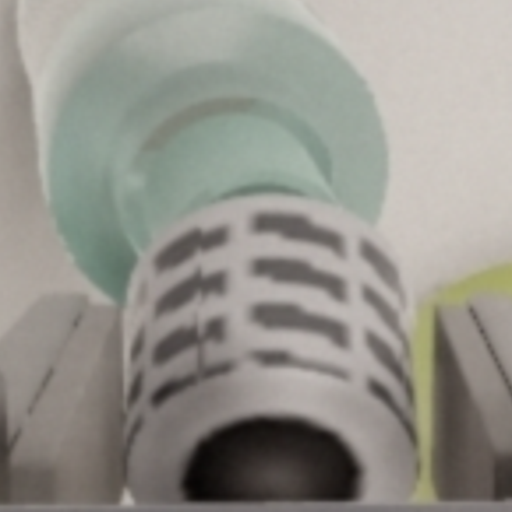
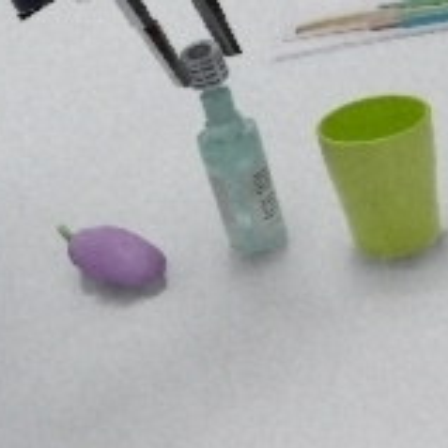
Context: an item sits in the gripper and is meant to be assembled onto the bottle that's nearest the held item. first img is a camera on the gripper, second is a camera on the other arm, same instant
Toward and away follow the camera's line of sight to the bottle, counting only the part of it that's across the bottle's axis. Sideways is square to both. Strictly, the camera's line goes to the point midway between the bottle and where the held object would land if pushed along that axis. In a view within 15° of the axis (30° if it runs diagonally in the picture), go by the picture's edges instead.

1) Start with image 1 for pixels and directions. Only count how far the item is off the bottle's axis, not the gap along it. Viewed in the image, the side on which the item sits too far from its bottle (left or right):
Left
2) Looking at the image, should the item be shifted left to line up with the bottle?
No
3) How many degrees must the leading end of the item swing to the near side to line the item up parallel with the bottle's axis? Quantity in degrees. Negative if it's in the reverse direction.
-13
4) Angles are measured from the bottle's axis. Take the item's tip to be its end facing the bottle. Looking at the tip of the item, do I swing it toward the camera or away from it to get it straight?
Away
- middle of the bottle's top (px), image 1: [261, 263]
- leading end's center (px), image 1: [271, 310]
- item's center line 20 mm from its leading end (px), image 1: [272, 454]
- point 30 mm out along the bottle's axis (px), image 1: [313, 383]
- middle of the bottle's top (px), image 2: [214, 92]
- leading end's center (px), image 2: [208, 76]
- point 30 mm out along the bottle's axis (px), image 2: [202, 52]
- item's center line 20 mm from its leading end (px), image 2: [200, 54]
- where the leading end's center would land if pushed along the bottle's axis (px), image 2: [213, 92]
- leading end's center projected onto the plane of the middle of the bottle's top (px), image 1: [252, 266]
